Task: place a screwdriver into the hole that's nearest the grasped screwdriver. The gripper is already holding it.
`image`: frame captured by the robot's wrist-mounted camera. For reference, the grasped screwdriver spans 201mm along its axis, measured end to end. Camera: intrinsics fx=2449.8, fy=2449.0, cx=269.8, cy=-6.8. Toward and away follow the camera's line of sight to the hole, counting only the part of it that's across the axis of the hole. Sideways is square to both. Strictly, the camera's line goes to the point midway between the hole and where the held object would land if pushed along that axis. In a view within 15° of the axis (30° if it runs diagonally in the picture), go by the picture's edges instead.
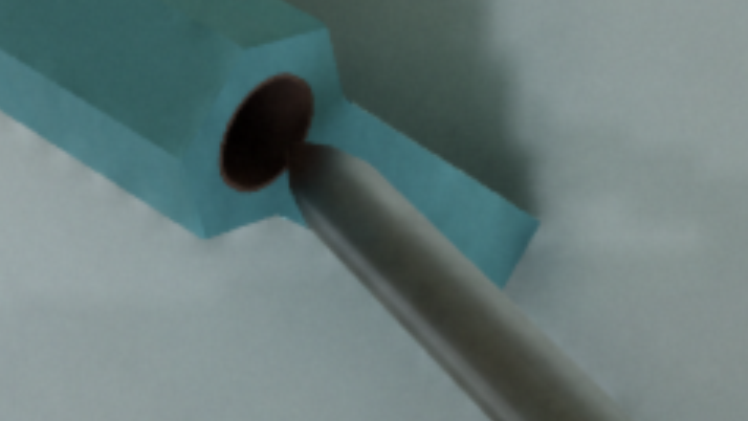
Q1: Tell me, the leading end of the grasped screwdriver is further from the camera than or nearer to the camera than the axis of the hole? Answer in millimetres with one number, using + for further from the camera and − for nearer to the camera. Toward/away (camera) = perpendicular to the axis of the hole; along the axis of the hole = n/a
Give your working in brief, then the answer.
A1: Leading end at (295, 150), hole at (267, 133)
Gap along the axis ≈ 0.5 mm
Pushed straight in, it lands at (290, 148)
Its miss has a component of 27.5 px further from the camera
Scale that way ≈ 7.7 px/mm
Offset = 27.5 / 7.7 = 3.6 mm
Answer: +3.6

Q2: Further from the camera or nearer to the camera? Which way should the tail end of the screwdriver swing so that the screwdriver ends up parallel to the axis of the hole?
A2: Further

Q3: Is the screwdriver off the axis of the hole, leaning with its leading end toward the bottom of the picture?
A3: No
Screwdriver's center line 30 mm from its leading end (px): (499, 362)
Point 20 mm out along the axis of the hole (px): (482, 260)
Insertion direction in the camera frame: [-0.72, -0.39, 0.58]
